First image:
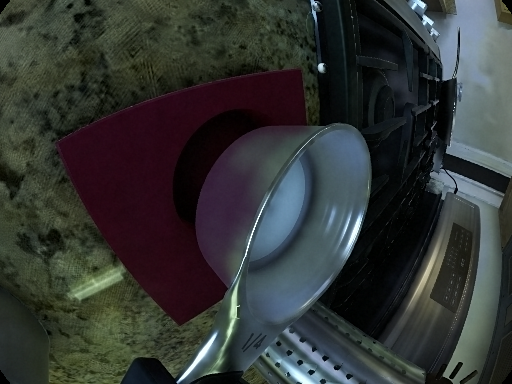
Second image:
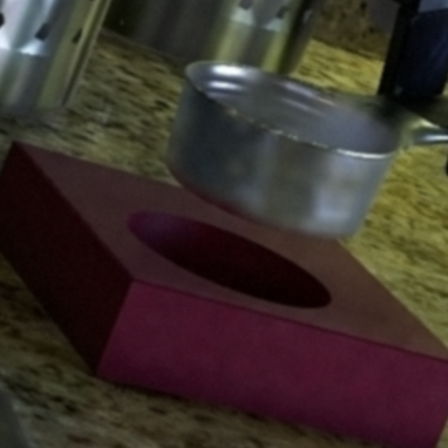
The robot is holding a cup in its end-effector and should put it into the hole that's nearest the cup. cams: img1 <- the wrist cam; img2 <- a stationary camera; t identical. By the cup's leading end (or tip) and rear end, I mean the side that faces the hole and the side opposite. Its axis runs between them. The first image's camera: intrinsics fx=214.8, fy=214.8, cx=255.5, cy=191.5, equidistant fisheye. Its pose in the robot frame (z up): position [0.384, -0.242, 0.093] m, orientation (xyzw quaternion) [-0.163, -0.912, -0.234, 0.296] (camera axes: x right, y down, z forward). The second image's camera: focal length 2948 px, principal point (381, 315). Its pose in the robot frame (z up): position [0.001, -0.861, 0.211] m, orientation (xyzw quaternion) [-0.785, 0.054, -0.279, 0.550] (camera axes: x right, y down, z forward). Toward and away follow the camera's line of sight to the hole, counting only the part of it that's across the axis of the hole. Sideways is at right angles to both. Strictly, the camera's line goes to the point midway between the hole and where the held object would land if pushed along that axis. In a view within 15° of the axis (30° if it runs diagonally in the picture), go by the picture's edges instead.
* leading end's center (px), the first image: (265, 206)
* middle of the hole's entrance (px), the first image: (241, 181)
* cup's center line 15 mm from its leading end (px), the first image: (299, 222)
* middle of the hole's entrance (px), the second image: (229, 259)
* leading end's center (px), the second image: (260, 197)
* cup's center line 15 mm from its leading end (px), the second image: (280, 145)
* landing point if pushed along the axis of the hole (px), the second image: (236, 258)
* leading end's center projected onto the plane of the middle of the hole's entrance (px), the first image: (236, 189)
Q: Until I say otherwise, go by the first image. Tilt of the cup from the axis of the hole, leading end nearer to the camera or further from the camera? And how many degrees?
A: 1° nearer
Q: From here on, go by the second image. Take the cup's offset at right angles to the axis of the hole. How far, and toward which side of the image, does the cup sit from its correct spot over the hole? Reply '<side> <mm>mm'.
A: right 1.6mm
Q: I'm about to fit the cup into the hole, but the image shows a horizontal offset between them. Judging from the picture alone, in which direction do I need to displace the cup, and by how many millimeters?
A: Left, 1.6 mm.
